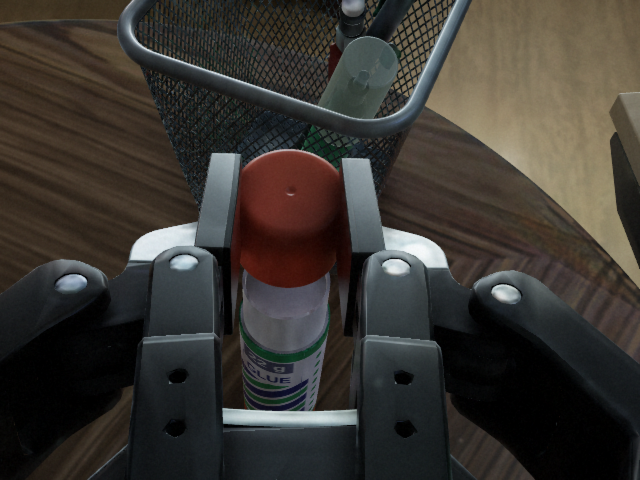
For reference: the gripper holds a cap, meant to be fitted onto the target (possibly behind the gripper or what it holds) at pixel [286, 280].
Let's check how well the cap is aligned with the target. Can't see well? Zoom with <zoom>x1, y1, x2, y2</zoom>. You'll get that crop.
<zoom>140, 130, 370, 360</zoom>
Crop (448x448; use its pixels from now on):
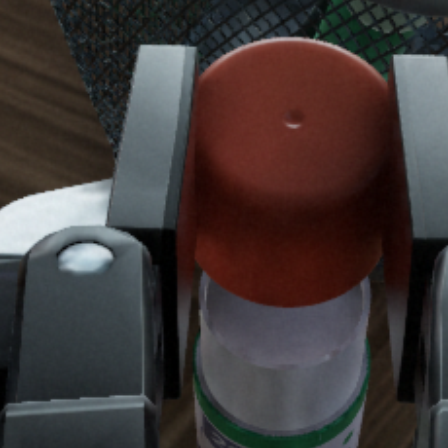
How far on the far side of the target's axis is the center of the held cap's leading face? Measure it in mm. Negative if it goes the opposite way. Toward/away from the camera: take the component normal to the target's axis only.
3
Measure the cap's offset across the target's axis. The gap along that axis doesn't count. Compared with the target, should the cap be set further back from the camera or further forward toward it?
Further forward
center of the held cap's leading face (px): x=286, y=218
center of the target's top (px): x=285, y=292
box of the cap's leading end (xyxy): [184, 135, 389, 308]
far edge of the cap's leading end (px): x=291, y=135
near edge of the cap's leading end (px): x=282, y=308
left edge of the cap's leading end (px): x=184, y=212
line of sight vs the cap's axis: 32°
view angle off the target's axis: 30°
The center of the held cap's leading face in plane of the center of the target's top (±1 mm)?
no
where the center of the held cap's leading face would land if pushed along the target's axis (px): x=284, y=275
